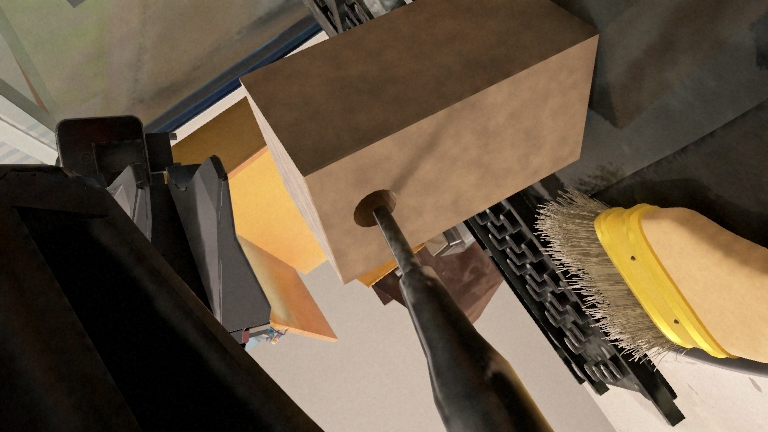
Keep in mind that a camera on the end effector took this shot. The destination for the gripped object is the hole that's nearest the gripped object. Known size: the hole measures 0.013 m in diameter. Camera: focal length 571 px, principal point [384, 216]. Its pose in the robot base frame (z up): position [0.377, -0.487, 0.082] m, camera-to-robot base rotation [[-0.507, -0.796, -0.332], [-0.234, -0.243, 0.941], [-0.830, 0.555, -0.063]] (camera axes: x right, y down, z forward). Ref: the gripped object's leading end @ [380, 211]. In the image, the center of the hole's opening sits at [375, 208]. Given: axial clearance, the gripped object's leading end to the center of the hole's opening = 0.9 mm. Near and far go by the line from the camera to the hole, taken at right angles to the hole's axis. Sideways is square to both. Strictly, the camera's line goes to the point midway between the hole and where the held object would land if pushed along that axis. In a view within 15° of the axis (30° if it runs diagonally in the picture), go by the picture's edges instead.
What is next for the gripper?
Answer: Swing the gripped object's back end 7 degrees to the right, pivoting on its leading end. Shift the gripped object 1 mm to the left and 1 mm nearer to the camera. Then slide it straight in.

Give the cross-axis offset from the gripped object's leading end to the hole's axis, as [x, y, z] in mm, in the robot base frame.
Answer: [0.7, -0.5, 0.8]

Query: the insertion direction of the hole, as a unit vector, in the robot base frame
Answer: [0.54, 0.84, 0.00]

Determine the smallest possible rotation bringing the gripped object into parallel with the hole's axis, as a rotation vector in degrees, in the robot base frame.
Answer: [6, -4, 1]

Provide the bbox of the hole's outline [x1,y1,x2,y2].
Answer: [353, 189, 396, 227]

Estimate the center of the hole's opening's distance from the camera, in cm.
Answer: 15.1 cm

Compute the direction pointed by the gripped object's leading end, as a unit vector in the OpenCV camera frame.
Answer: [-0.38, -0.71, 0.60]

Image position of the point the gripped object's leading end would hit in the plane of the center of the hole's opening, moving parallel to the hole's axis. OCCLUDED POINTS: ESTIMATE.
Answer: [378, 209]
